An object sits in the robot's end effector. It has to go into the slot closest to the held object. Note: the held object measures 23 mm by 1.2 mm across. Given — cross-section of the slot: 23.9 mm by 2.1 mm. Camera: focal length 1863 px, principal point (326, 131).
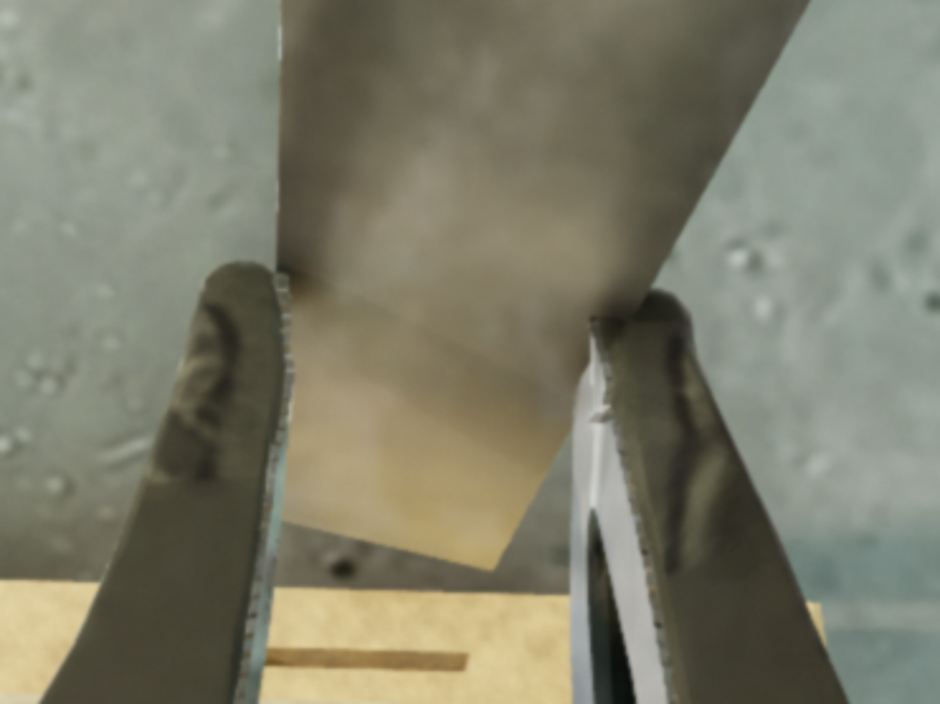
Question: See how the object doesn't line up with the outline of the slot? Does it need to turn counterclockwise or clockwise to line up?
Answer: counterclockwise
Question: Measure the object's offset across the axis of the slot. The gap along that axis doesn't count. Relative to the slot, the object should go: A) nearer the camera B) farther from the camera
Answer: A
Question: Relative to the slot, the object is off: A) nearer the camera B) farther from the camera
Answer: B
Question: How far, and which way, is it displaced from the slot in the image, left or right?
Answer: 1.3 mm right
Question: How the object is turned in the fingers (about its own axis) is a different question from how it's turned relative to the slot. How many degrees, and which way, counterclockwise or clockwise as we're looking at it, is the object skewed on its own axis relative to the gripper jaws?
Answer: 9 degrees clockwise
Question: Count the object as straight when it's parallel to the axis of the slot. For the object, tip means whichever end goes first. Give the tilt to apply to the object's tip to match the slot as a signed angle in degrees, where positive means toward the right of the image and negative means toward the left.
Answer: +2°
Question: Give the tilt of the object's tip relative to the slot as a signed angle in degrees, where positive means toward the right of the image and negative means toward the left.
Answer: -2°
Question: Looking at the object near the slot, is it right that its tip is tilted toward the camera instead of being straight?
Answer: No
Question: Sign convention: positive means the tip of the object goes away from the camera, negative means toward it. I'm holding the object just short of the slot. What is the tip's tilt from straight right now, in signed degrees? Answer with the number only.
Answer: 10
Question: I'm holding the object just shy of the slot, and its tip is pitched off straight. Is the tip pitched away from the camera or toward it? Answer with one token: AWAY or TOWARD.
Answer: AWAY
